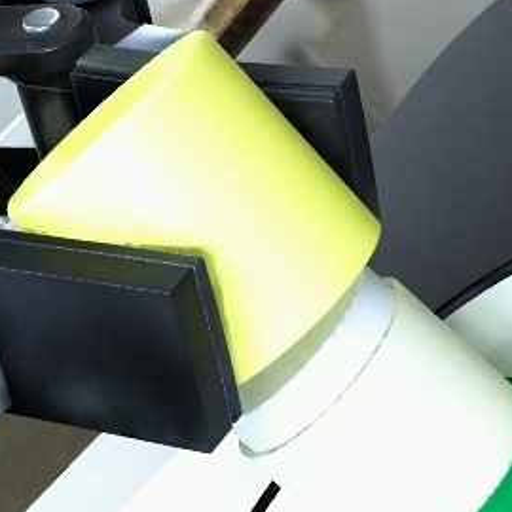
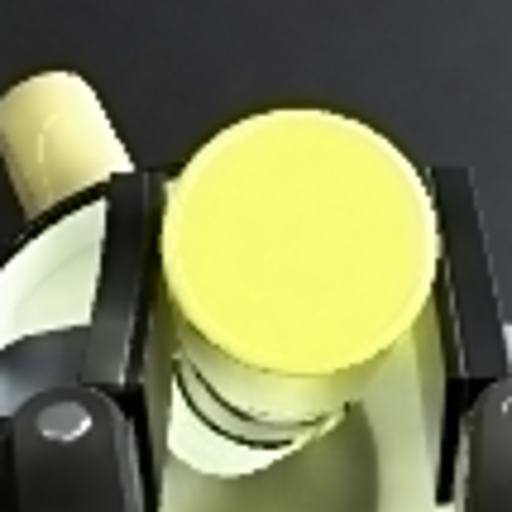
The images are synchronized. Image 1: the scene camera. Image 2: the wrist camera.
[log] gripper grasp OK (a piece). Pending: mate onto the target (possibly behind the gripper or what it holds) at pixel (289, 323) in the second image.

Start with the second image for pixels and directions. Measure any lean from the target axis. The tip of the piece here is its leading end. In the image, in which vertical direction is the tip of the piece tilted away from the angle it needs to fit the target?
Down
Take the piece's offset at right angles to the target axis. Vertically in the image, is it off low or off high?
High
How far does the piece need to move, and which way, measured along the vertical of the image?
3 mm toward the bottom
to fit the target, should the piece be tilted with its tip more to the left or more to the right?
left
